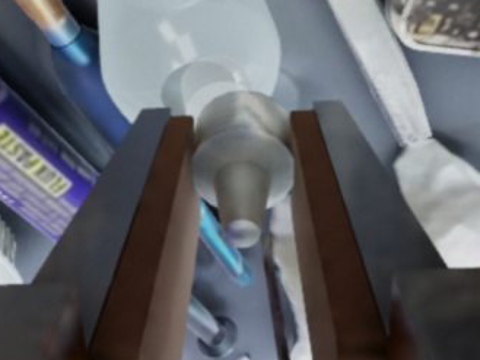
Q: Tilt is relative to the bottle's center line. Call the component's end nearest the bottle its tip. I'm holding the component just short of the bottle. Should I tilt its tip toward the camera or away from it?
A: Toward the camera.

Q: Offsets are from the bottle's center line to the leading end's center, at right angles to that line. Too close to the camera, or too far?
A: Too far.

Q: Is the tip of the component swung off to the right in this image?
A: Yes.

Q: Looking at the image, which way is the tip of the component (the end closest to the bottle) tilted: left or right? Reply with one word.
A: right

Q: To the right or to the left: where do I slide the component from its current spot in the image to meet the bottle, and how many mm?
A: To the left, 2.1 mm

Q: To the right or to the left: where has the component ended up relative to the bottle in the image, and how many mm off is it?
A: To the right, 2.1 mm

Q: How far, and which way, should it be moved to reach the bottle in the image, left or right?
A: 2.1 mm left
